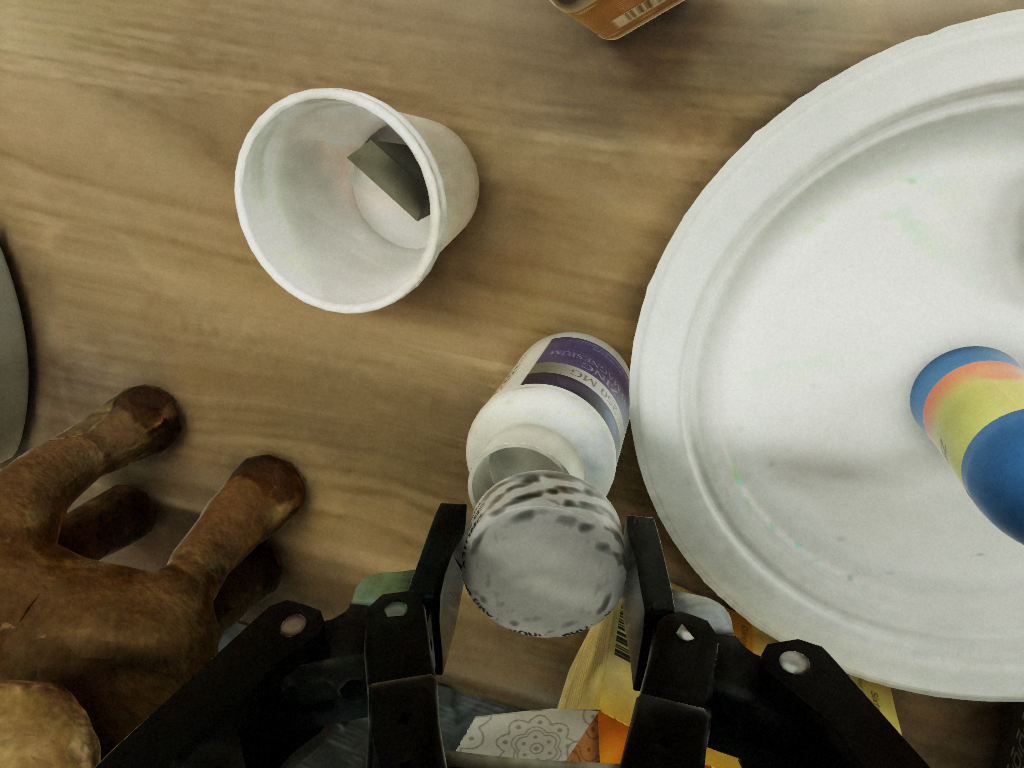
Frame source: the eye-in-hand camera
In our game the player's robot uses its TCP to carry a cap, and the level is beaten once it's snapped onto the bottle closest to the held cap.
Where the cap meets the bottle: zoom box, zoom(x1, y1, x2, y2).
zoom(390, 350, 750, 710)
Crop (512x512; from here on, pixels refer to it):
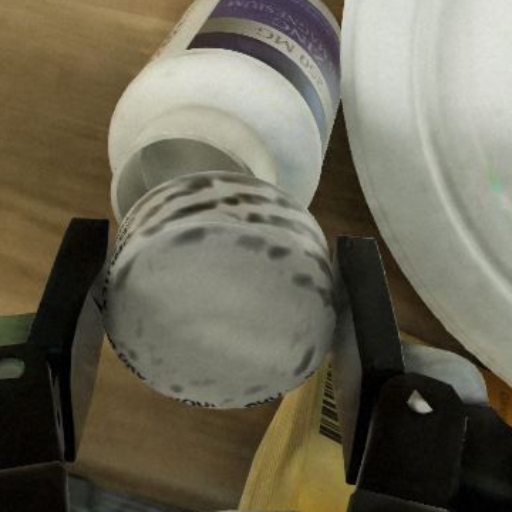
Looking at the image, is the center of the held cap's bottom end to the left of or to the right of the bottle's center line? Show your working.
Leading end at (221, 259), bottle at (187, 205)
Gap along the axis ≈ 12.5 mm
Pushed straight on, it lands at (235, 224)
Its miss has a component of 51.9 px to the right
Scale that way ≈ 5.23 px/mm
Offset = 51.9 / 5.23 = 9.9 mm
Answer: Right
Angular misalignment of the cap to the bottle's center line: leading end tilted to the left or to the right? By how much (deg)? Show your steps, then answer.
Leading end at (221, 259)
10 mm back along its center line: (218, 293)
If it were straight, that would be at (208, 291)
The difference has a component of 9.9 px to the right
At about 5.9 px/mm, that's 9.9 / 5.9 = 1.7 mm
Its tail end leans asin(1.7 / 10) = 10° that way, so its leading end points to the left
Answer: 10° left
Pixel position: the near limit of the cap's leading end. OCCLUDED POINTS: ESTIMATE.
(260, 173)
